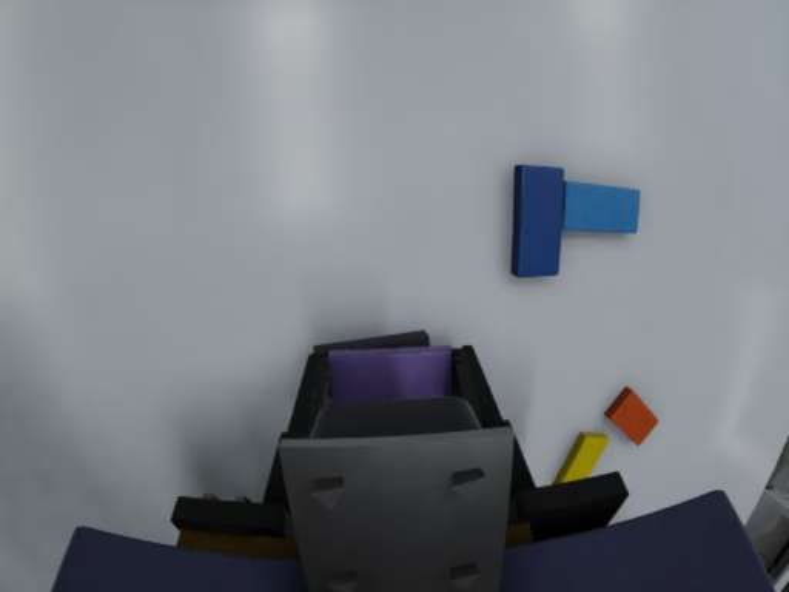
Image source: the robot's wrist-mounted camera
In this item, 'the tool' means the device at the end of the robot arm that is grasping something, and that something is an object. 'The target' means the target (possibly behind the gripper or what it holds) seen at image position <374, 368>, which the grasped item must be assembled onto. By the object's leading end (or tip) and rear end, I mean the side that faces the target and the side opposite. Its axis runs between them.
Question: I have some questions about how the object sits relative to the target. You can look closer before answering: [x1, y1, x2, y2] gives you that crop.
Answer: [260, 240, 480, 460]
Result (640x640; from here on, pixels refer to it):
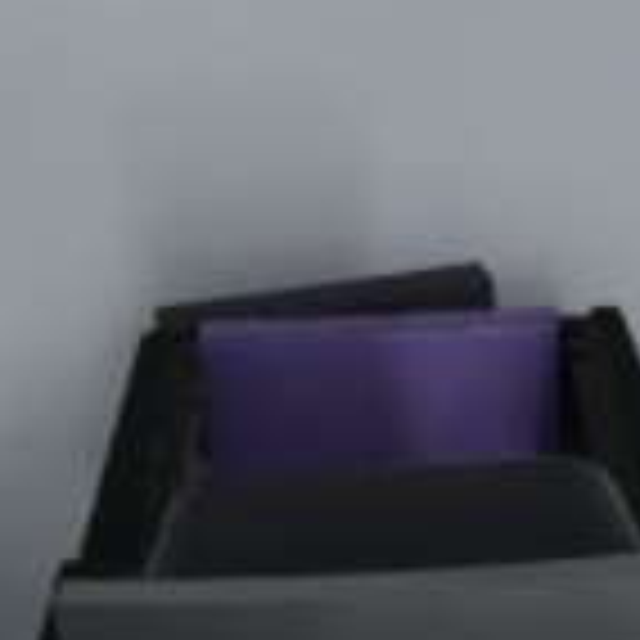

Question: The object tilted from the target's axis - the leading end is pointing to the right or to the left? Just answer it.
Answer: right

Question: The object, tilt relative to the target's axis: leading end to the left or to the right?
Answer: right

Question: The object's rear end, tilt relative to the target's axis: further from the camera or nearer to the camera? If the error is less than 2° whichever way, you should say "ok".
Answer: nearer

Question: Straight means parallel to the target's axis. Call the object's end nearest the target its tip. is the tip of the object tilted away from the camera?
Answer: yes

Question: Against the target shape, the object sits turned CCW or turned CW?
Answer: CW
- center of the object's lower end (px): [384, 389]
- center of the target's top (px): [335, 372]
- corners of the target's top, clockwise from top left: [152, 325], [497, 275], [502, 413], [176, 465]
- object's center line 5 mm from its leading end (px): [385, 404]
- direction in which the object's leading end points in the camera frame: [-0.03, -0.19, 0.98]
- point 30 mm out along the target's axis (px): [382, 497]
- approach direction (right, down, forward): [-0.21, -0.27, 0.94]
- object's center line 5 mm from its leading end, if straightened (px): [393, 408]
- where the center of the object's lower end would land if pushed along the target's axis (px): [373, 364]
